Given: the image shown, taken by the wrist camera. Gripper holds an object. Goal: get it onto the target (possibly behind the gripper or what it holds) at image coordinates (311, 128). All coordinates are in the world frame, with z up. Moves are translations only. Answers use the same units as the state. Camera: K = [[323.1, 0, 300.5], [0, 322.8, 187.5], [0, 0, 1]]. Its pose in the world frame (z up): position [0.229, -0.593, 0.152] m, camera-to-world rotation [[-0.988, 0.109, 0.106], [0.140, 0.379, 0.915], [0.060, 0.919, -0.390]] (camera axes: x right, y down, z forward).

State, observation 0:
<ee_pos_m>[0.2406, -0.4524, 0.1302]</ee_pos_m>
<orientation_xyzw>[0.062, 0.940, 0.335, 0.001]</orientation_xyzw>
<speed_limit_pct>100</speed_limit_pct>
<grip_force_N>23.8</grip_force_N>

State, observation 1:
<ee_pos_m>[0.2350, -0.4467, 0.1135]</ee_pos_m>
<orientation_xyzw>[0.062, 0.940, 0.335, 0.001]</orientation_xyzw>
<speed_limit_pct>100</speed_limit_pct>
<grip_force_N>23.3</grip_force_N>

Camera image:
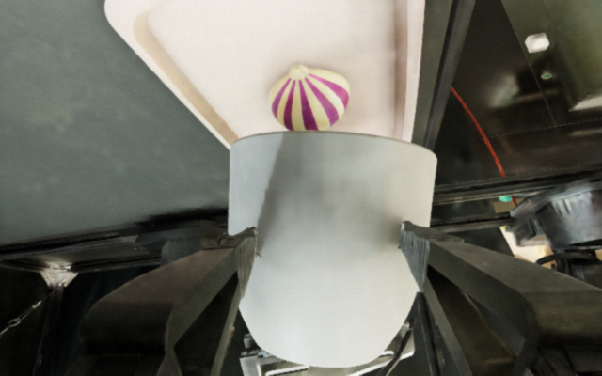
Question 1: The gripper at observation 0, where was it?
[0.2406, -0.4524, 0.1302]
